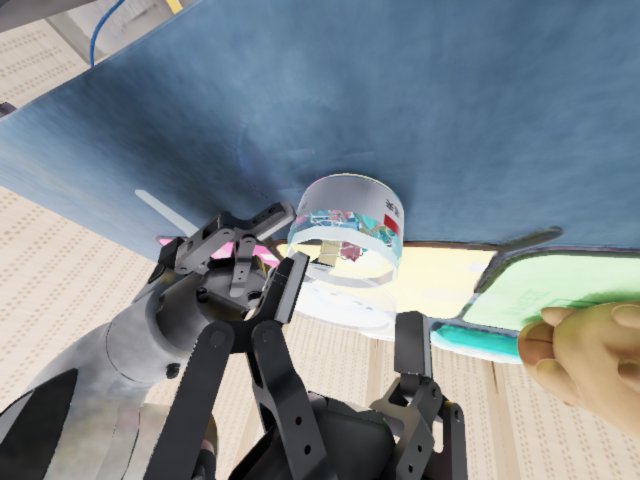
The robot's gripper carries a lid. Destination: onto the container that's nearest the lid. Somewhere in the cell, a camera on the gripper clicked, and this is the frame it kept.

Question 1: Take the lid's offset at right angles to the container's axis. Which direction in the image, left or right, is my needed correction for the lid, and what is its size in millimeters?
Right, 3.5 mm

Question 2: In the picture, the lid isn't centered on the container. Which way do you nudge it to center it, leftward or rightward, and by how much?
Rightward, 3.5 mm

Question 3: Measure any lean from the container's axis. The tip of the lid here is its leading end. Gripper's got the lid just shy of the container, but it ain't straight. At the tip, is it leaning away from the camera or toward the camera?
Away
